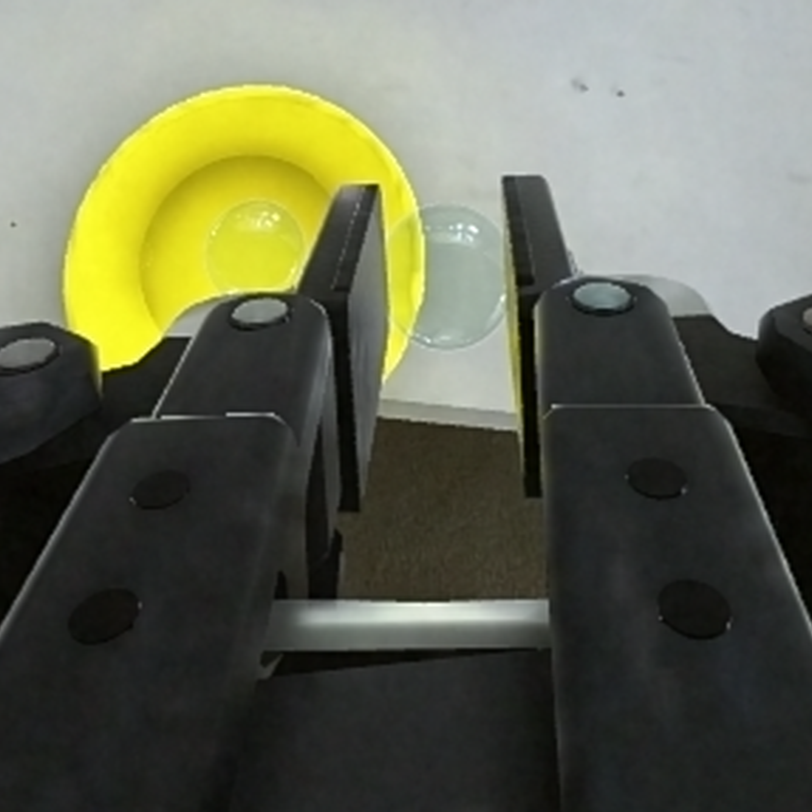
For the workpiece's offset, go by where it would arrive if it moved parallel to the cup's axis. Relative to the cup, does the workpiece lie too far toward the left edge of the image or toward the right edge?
It lies too far toward the right edge.

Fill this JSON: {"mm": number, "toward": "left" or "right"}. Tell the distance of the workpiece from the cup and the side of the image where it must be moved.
{"mm": 25.6, "toward": "left"}

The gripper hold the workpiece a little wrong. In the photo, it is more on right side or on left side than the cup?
Right side

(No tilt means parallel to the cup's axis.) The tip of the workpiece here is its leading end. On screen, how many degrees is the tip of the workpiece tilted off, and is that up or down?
7.1°, up

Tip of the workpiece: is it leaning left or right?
Right.

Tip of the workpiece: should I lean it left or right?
Left.

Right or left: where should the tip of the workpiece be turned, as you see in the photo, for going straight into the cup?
left
